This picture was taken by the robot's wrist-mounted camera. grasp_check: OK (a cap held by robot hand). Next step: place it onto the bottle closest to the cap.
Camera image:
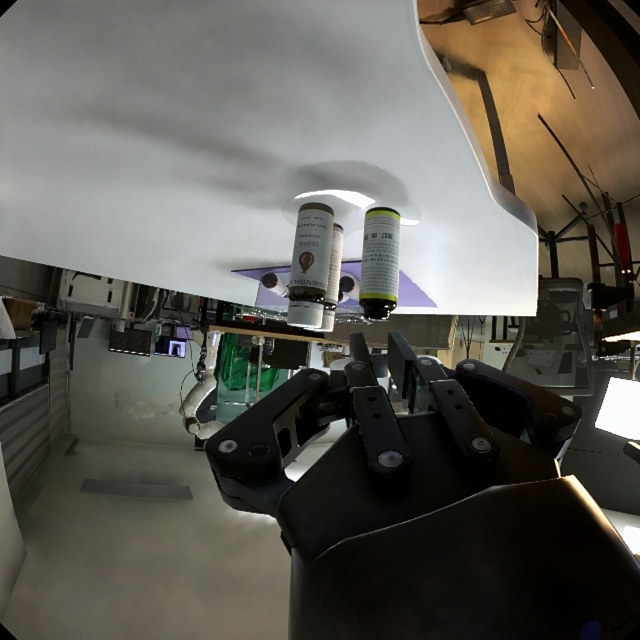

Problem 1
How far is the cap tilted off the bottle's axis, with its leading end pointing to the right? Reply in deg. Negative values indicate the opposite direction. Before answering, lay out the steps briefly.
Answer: Leading end at (372, 354)
10 mm back along its center line: (373, 370)
If it were straight, that would be at (371, 370)
The difference has a component of 2.1 px to the right
At about 1.67 px/mm, that's 2.1 / 1.67 = 1.3 mm
Its tail end leans asin(1.3 / 10) = 7° that way, so its leading end points to the left
=> -7
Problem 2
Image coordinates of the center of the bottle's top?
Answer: (376, 319)
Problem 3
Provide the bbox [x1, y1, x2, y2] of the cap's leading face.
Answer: [354, 353, 390, 354]
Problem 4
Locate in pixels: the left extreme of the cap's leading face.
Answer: (354, 354)
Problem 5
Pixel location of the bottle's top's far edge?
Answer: (376, 320)
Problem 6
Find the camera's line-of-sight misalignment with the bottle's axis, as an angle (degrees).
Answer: 84 deg
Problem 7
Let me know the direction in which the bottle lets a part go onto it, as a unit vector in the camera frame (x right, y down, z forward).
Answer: [0.10, -0.99, 0.08]
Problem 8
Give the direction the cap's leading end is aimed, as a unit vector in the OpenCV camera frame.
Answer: [-0.02, -0.99, 0.10]
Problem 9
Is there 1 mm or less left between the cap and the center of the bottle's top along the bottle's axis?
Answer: no
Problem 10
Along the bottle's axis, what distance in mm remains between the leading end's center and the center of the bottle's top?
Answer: 21.0 mm
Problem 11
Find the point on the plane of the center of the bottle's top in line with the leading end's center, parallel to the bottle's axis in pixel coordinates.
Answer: (375, 319)
